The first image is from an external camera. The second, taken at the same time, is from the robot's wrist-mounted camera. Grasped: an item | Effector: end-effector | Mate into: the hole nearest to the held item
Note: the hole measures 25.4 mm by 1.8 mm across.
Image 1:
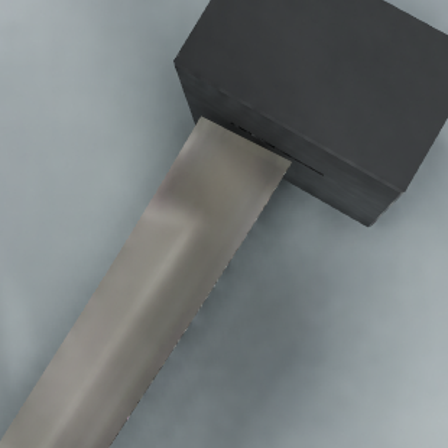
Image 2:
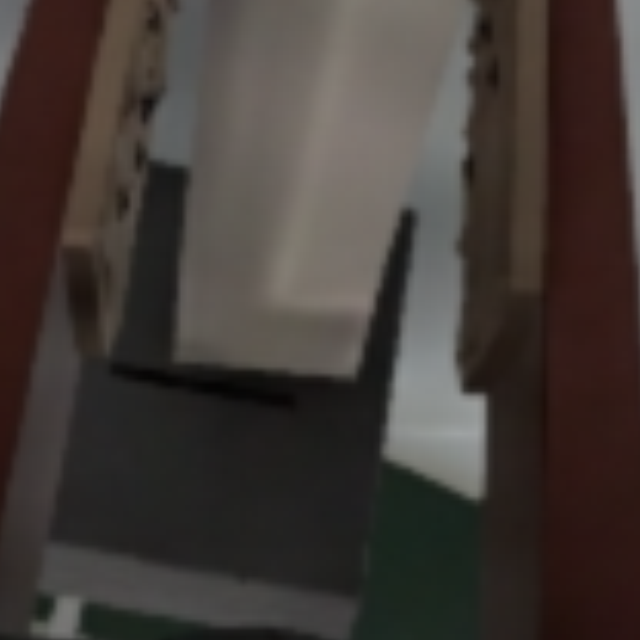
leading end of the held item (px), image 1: (247,137)
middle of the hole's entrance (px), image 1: (276,148)
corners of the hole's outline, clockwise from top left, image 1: (230,121), (323,174), (323,176), (230,123)
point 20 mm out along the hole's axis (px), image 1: (233,221)
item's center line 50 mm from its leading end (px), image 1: (139,315)
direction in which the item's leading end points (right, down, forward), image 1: [0.51, -0.86, 0.03]
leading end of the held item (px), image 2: (265,366)
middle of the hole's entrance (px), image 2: (202,386)
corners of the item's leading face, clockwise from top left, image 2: (176,352), (355,372), (355,381), (174,361)
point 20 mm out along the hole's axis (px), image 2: (201,336)
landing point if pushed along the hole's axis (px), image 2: (265,367)
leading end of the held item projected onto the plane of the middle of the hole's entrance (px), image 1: (247,136)
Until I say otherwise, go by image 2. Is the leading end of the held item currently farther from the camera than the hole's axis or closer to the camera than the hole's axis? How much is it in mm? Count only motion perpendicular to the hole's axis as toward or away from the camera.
farther, 2.7 mm
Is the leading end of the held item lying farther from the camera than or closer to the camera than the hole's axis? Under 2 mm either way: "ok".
farther
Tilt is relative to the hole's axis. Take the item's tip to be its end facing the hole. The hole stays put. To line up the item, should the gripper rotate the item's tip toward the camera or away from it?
Rotate the tip 2° away from the camera.
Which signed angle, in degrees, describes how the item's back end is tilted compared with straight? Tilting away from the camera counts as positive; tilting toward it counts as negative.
+2°
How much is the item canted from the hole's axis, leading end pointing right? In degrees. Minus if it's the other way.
-1
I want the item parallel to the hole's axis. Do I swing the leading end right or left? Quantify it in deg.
right, 1 degree
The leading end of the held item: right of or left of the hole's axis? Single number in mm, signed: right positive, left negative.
8.5
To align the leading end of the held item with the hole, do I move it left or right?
left
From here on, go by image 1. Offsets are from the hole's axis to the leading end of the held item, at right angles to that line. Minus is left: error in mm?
-7.4 mm
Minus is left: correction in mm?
7.4 mm
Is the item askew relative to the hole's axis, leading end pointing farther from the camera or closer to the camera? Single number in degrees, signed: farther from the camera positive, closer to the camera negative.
-2
